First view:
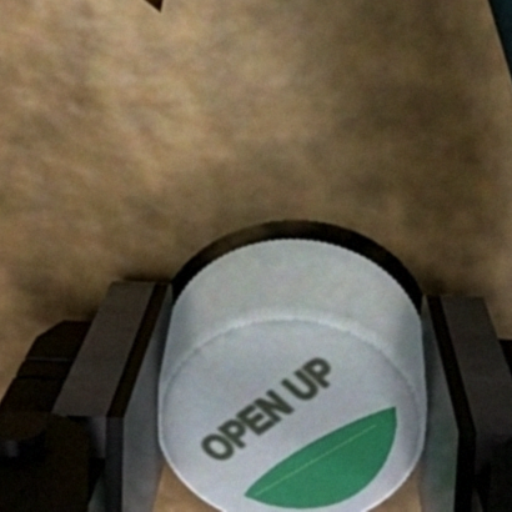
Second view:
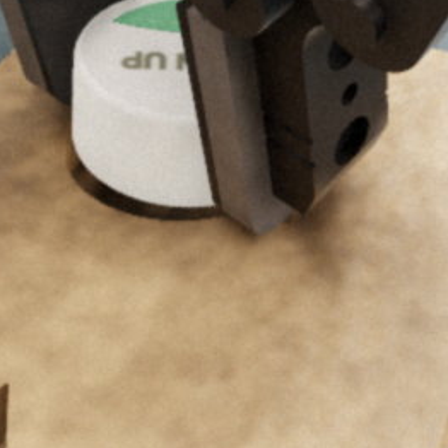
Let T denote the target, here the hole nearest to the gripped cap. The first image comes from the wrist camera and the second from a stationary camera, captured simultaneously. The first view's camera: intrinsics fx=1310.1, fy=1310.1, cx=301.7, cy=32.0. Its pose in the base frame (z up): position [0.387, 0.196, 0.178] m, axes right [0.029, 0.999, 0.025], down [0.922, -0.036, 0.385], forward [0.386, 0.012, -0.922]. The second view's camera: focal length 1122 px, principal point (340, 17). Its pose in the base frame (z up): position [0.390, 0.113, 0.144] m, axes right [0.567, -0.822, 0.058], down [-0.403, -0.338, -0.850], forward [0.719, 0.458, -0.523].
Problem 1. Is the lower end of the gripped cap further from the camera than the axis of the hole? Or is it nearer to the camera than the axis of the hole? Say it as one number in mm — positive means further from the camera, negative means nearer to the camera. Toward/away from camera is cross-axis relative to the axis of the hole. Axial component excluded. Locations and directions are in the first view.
0.6
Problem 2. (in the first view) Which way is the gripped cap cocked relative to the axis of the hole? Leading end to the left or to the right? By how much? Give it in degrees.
4 deg right
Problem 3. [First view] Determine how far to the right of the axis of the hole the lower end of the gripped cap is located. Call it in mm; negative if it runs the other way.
0.2
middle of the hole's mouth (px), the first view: (292, 339)
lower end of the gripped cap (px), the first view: (295, 348)
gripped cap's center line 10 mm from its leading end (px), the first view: (291, 403)
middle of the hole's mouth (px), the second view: (186, 138)
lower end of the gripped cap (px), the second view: (188, 130)
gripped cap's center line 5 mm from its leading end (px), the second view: (189, 101)
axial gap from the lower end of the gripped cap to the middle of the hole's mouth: 1.0 mm
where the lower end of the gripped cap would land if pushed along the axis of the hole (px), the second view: (188, 136)
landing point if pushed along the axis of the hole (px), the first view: (295, 343)
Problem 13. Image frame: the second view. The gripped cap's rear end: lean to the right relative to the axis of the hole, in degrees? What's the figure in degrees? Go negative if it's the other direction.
3
